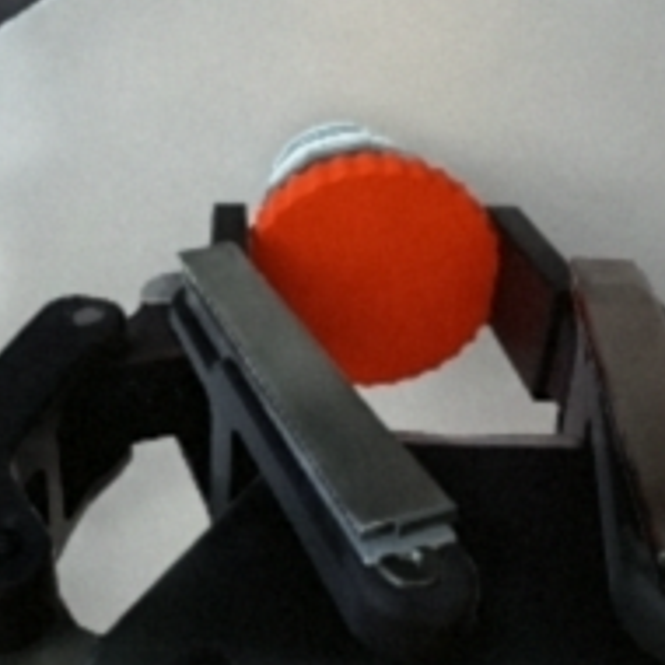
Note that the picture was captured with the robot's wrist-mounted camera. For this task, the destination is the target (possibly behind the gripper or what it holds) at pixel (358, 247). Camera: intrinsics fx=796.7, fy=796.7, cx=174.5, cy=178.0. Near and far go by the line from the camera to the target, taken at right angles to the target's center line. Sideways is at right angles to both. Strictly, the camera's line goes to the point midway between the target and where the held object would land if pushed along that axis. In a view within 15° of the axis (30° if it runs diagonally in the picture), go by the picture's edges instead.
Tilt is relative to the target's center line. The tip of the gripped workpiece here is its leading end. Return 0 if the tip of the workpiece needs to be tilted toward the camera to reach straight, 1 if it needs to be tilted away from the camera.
1
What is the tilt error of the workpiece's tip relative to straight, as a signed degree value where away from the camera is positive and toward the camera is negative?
-13°
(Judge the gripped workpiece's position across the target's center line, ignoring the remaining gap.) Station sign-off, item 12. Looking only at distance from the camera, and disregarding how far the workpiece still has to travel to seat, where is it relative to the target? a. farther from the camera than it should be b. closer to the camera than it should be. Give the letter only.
a
